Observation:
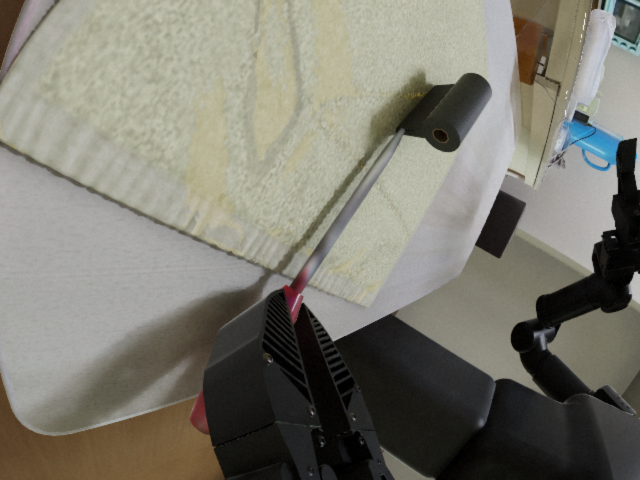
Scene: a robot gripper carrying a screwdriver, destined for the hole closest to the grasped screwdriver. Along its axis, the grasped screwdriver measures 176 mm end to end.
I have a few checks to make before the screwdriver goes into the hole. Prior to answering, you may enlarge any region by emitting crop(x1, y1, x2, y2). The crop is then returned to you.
crop(360, 70, 480, 190)
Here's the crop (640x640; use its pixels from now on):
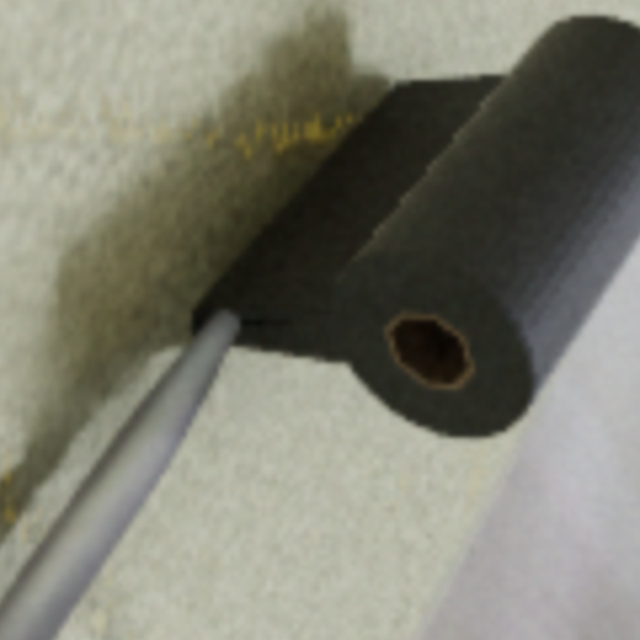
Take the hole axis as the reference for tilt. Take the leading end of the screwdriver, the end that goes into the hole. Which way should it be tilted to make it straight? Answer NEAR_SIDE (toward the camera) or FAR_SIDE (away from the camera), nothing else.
FAR_SIDE
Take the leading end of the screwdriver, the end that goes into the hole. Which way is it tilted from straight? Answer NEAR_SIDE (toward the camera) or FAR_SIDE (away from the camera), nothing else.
NEAR_SIDE
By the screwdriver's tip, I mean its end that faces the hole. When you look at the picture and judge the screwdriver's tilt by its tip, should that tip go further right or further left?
The tip should go further right.
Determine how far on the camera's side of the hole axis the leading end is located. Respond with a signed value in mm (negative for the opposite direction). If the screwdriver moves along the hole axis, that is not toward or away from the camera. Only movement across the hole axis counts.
-12.3
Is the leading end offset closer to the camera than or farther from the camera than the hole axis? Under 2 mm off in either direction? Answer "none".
farther
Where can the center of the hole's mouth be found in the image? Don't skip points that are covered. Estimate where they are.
(429, 349)
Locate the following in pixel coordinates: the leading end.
(230, 318)
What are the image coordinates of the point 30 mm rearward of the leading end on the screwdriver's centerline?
(75, 543)
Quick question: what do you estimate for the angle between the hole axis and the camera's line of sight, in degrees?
47°
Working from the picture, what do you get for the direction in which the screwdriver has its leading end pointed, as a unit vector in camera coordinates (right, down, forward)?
[0.56, -0.81, 0.17]
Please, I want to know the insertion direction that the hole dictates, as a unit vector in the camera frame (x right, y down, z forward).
[0.62, -0.74, 0.26]
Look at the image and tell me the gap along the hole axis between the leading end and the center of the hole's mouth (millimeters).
2.4 mm
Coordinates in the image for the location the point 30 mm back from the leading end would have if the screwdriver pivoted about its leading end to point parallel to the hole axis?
(59, 513)
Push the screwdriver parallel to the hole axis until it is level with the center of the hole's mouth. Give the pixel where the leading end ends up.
(242, 304)
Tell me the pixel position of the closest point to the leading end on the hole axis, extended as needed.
(417, 364)
